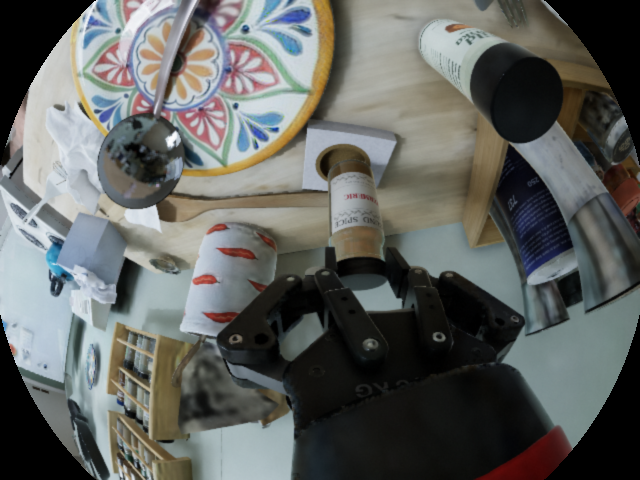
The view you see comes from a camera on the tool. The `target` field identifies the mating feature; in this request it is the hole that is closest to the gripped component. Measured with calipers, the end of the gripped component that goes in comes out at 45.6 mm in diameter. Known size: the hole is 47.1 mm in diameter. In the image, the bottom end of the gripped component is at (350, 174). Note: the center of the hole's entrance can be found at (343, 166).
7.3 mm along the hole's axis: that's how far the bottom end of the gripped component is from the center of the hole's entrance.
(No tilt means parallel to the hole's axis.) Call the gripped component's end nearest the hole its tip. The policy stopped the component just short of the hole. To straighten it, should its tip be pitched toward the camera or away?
Its tip should be pitched away from the camera.
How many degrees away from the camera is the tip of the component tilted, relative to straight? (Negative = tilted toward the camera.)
-2°
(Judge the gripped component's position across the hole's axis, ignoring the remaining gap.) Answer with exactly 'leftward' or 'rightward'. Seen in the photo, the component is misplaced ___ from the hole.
rightward
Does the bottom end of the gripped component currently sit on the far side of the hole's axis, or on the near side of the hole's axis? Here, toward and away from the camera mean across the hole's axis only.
far side
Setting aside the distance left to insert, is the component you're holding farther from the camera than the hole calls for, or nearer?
Farther
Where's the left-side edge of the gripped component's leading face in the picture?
(328, 176)
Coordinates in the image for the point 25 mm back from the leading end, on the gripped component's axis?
(352, 193)
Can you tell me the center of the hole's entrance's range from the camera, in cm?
23.3 cm
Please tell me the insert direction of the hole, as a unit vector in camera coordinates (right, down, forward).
[0.03, -0.86, 0.51]
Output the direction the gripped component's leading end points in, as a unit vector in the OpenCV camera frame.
[0.01, -0.87, 0.49]
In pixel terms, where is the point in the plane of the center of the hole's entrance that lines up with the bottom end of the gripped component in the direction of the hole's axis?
(349, 170)
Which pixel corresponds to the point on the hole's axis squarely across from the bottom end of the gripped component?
(343, 170)
